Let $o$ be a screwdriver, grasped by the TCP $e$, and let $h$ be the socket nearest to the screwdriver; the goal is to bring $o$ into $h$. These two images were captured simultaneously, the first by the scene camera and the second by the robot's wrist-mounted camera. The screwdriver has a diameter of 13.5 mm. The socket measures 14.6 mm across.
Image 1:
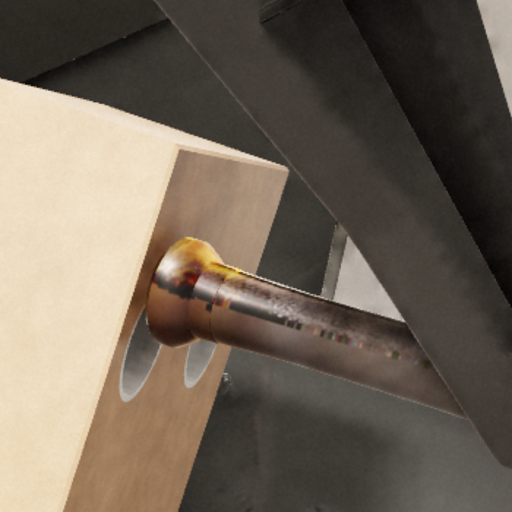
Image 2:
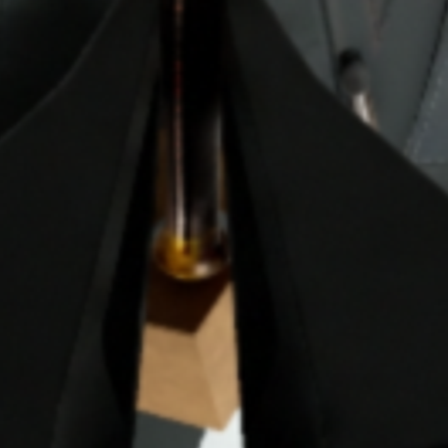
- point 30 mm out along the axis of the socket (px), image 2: [162, 107]
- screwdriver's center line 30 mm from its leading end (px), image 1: [384, 353]
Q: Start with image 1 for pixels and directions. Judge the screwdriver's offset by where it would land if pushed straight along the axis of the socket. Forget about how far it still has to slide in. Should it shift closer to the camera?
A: No
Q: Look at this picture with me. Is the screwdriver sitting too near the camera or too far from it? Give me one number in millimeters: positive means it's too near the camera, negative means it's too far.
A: +5.0 mm
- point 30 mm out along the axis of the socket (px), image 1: [369, 420]
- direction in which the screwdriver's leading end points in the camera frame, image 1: [-0.89, -0.28, 0.36]
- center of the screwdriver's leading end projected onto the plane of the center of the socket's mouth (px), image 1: [155, 284]
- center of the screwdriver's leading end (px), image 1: [167, 288]
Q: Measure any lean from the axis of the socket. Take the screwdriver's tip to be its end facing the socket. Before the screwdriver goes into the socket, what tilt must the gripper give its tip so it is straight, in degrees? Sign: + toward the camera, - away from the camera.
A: +13°
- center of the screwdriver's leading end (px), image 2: [192, 255]
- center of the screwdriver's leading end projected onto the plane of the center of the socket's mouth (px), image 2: [194, 261]
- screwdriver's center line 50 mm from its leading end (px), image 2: [191, 40]
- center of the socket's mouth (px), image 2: [192, 232]
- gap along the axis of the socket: 1.5 mm
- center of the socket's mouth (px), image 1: [146, 341]
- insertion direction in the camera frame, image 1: [-0.93, -0.33, 0.15]
